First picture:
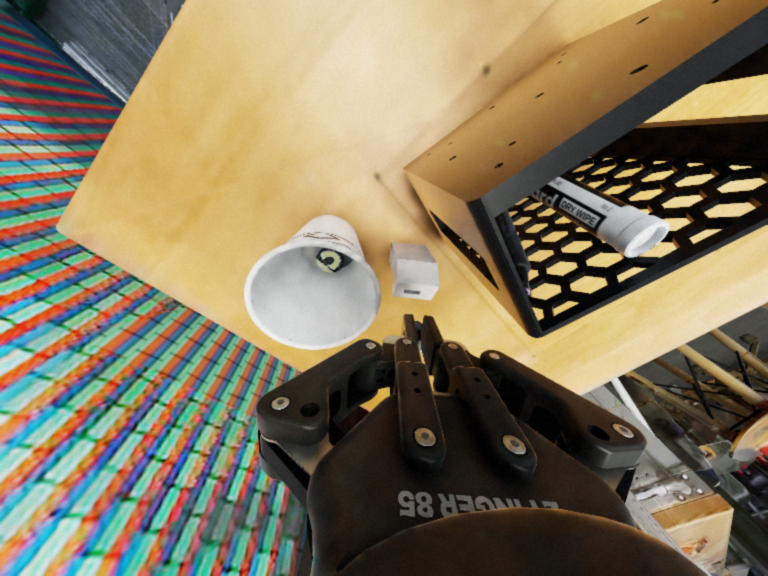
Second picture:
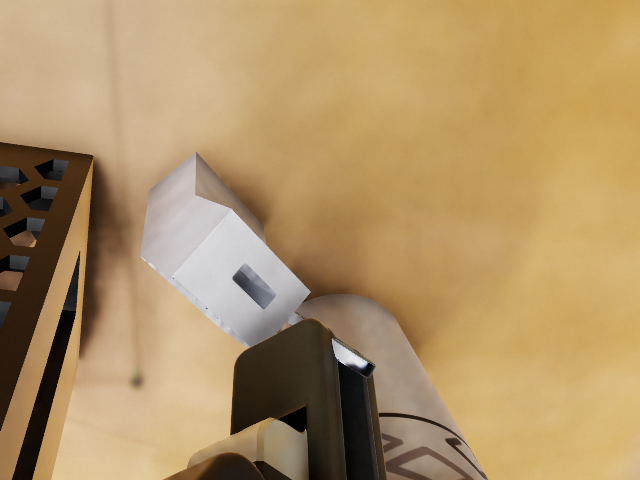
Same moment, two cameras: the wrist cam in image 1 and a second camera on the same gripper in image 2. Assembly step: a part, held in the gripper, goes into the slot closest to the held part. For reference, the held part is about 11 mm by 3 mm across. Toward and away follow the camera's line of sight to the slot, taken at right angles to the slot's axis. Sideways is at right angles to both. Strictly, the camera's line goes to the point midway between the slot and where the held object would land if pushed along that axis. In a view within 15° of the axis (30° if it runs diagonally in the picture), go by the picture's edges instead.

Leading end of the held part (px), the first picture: [415, 321]
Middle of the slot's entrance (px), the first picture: [412, 292]
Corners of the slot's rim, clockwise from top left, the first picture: [404, 289], [421, 291], [419, 294], [403, 292]
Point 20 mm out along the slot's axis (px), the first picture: [412, 315]
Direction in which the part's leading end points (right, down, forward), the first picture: [0.11, -0.81, 0.58]
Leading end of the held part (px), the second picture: [299, 320]
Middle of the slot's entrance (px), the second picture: [254, 286]
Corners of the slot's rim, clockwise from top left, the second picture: [245, 262], [277, 294], [264, 310], [230, 278]
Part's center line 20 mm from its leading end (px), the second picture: [352, 358]
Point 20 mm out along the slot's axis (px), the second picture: [295, 308]
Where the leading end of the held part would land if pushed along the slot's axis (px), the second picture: [244, 290]
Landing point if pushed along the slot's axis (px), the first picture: [414, 290]
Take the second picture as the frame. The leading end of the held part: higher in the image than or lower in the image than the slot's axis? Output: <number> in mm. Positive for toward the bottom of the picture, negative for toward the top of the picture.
1.9
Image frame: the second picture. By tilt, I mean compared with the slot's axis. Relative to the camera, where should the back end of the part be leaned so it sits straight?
Toward the camera
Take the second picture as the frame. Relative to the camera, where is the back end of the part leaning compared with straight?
Away from the camera
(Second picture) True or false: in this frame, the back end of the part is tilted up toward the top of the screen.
False
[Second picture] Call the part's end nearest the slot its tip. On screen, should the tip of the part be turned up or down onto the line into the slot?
down
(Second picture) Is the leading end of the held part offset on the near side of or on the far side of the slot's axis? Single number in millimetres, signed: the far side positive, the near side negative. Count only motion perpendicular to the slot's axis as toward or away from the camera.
-2.1
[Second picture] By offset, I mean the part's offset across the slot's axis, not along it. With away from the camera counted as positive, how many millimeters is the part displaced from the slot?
-2.1 mm
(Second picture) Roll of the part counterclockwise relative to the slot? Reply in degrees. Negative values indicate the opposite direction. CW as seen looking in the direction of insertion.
11
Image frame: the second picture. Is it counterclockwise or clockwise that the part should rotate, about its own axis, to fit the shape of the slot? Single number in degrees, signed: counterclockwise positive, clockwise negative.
-11
